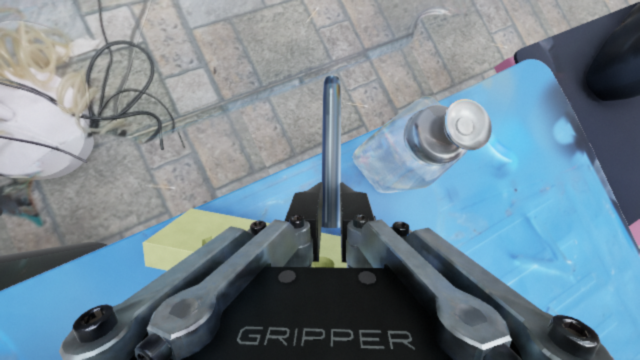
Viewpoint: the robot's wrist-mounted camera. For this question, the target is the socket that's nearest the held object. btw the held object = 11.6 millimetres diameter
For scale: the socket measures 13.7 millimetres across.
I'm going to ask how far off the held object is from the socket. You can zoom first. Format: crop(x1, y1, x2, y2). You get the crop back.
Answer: crop(270, 140, 410, 280)
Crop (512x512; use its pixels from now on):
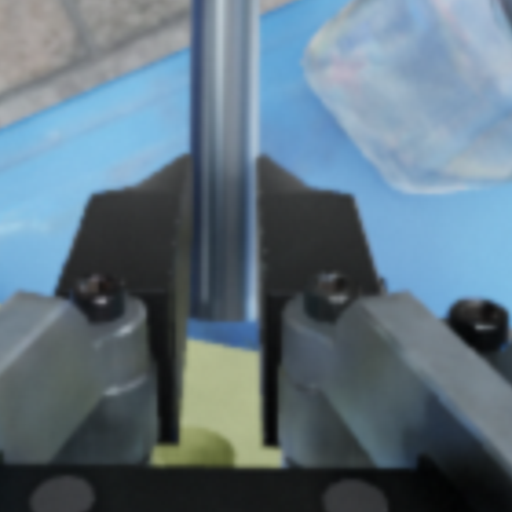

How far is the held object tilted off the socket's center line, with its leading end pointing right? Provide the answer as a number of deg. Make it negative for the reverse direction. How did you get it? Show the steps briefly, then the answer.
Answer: Leading end at (222, 316)
30 mm back along its center line: (224, 134)
If it were straight, that would be at (253, 146)
The difference has a component of 32.0 px left
At about 6.3 px/mm, that's 32.0 / 6.3 = 5.1 mm
Its back end leans asin(5.1 / 30) = 10° that way, so its leading end points right
Answer: +10

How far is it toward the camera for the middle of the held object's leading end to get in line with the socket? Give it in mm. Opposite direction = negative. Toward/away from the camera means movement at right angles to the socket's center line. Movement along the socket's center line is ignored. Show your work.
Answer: Leading end at (222, 316), socket at (196, 451)
Gap along the axis ≈ 27.2 mm
Pushed straight in, it lands at (198, 452)
Its miss has a component of 0.4 px toward the camera
Scale that way ≈ 3.73 px/mm
Offset = 0.4 / 3.73 = 0.1 mm
Answer: -0.1

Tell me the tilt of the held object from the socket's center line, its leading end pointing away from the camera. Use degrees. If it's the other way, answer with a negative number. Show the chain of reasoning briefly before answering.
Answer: If it were straight, the held object would be seen about 60° from end-on
It's seen about 82° from end-on
Its back end leans 82 - 60 = 22° away from the camera, so its leading end points toward the camera
Answer: -22
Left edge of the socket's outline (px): (157, 443)
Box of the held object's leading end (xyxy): [187, 311, 258, 322]
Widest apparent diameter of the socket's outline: 80 px
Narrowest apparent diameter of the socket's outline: 51 px
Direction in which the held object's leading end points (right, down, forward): [-0.01, 1.00, -0.05]
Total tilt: 24 degrees
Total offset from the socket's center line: 0.3 mm
